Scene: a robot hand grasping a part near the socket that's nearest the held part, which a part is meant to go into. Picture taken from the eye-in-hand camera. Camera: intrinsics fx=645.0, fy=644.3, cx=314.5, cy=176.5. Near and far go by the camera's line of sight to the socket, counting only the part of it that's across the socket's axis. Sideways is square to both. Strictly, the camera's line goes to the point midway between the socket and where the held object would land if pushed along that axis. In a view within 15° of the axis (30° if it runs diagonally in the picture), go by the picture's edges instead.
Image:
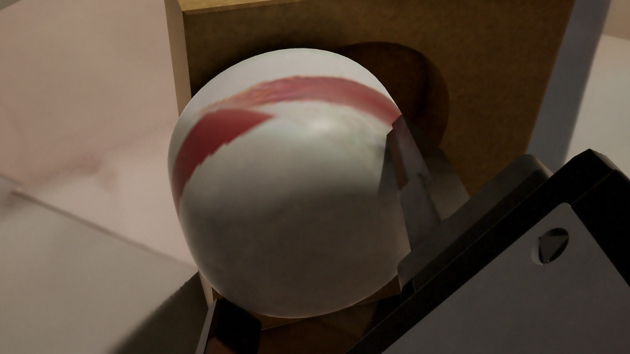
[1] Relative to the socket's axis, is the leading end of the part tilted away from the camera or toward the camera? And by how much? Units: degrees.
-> away, 3.0 degrees
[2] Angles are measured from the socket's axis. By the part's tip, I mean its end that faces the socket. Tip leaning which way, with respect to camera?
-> Away from the camera.
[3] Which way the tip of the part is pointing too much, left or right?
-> It points too much to the right.
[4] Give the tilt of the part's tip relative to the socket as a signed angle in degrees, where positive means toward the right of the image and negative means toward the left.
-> +2.0°
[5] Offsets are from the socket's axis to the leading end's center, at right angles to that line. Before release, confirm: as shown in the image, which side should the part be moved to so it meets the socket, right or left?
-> Right
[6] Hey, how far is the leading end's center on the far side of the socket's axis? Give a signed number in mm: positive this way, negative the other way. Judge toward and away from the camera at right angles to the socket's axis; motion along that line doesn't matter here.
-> -17.9
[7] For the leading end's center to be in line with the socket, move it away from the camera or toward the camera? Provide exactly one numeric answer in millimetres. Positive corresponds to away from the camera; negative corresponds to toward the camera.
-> 17.9
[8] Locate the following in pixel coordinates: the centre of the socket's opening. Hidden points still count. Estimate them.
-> (351, 139)
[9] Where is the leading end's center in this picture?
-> (285, 151)
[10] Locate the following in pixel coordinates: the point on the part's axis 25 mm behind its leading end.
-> (305, 200)
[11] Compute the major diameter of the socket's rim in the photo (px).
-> 219 px
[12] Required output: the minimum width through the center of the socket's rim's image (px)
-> 157 px
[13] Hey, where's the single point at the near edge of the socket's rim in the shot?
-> (311, 59)
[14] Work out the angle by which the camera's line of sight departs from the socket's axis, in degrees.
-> 44.0 degrees
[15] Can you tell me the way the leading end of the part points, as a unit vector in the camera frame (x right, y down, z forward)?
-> [-0.28, -0.61, 0.74]
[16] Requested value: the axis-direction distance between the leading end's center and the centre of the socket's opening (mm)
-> 8.5 mm
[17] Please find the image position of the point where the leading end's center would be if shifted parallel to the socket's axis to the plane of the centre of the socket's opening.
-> (278, 137)
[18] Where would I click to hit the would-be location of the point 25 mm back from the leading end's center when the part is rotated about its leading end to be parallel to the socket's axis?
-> (309, 201)
